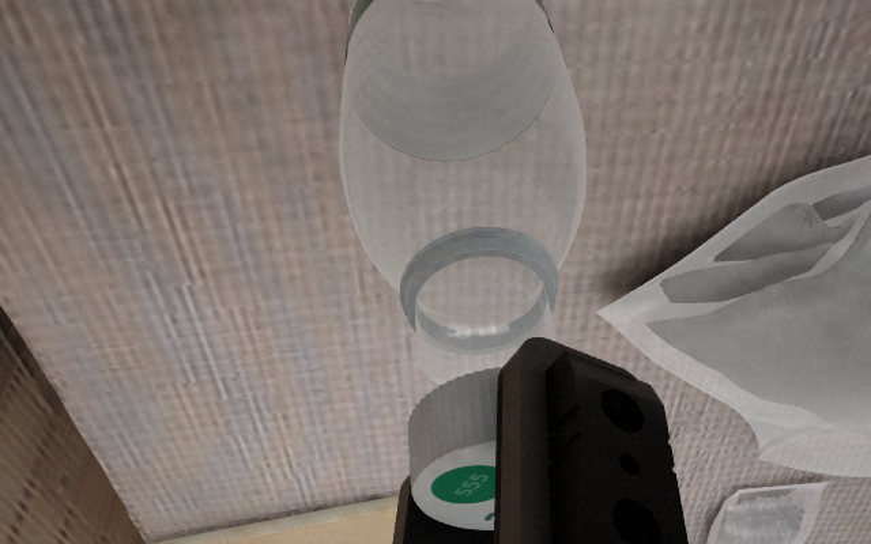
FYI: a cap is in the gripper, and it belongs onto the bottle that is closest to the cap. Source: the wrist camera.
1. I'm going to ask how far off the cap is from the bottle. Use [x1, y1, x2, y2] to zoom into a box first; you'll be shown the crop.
[370, 220, 650, 500]
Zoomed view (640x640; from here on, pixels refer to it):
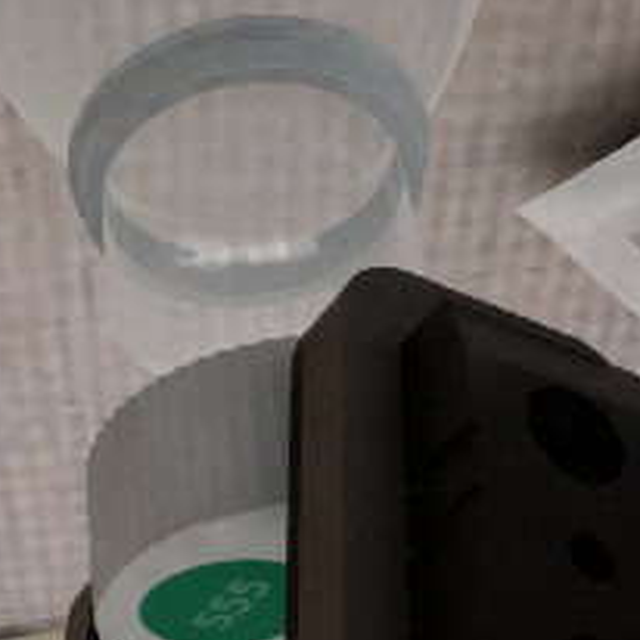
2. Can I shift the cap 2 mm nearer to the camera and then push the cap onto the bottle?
No. That move goes the wrong way. Swing the cap's rear end 4° nearer to the camera, pivoting on its leading end. Move the cap 2 mm further from the camera. Then push it straight on.
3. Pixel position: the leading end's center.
(297, 453)
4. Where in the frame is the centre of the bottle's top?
(266, 297)
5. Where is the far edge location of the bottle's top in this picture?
(282, 395)
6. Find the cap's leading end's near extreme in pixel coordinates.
(278, 334)
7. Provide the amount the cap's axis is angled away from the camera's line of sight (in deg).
59
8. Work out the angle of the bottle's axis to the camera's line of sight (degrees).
50
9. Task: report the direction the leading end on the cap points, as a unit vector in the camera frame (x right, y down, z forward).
[-0.08, -0.74, 0.67]
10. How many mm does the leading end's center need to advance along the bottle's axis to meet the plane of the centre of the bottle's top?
17 mm
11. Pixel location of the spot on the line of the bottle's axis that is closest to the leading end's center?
(294, 473)
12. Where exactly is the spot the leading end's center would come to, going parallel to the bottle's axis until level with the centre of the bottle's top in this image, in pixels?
(268, 277)
